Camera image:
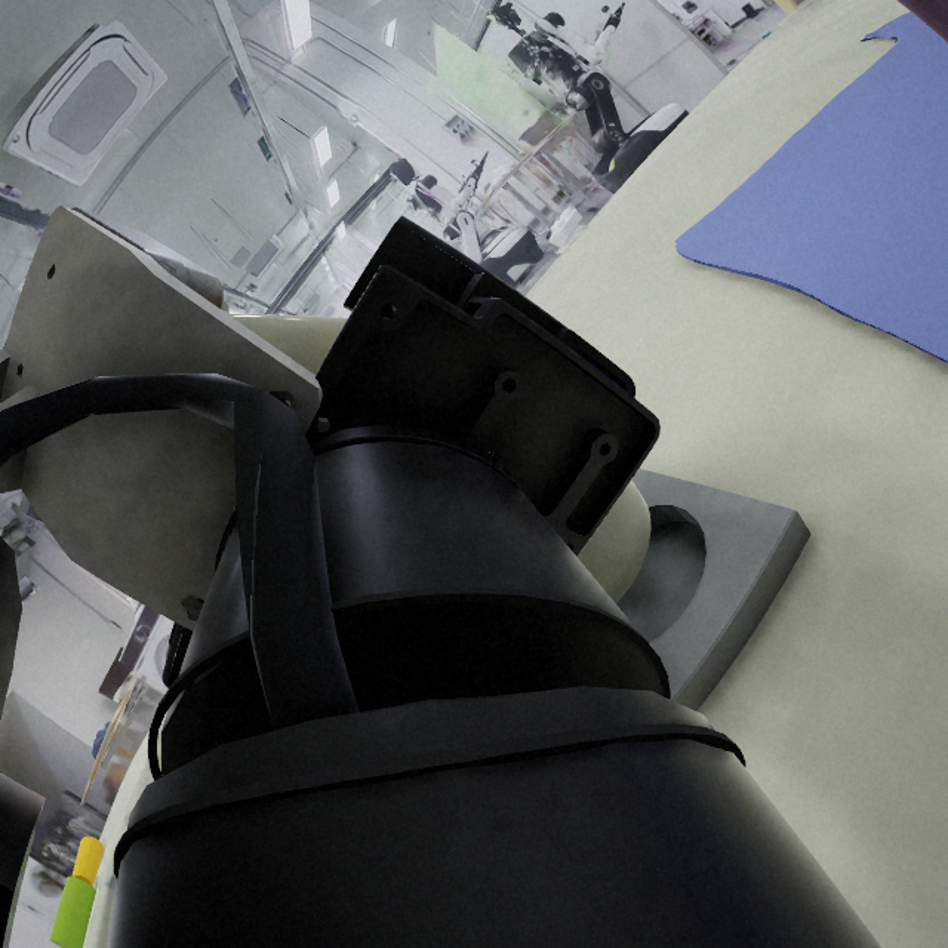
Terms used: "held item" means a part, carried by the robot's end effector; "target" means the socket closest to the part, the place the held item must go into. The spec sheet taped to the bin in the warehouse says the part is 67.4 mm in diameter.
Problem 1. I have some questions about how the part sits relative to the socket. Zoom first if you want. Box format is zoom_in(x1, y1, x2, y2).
zoom_in(470, 430, 800, 760)
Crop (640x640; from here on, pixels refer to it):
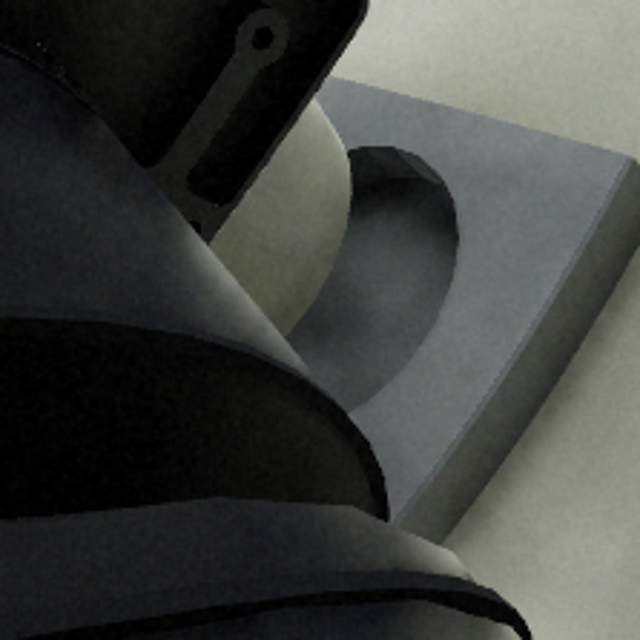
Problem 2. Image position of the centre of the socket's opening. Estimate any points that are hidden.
(316,282)
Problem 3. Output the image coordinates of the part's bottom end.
(254,243)
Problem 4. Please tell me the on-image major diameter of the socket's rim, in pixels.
328 px
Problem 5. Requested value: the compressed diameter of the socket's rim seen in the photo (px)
215 px
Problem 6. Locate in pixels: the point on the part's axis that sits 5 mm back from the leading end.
(236,234)
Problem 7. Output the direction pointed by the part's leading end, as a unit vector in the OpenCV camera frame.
[0.86, 0.46, 0.23]
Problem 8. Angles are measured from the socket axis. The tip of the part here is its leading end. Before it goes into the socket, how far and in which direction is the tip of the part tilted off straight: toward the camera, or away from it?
5° toward the camera
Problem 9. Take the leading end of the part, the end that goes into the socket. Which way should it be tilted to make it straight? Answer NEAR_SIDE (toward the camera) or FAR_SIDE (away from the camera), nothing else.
FAR_SIDE
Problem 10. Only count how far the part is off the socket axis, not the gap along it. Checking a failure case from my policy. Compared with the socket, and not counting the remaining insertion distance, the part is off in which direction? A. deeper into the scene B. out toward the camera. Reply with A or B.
A
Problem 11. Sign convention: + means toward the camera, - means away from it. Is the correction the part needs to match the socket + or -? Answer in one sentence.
The correction is +.
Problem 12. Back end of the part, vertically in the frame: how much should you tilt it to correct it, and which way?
9°, up
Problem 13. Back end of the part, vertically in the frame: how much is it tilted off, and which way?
9°, down
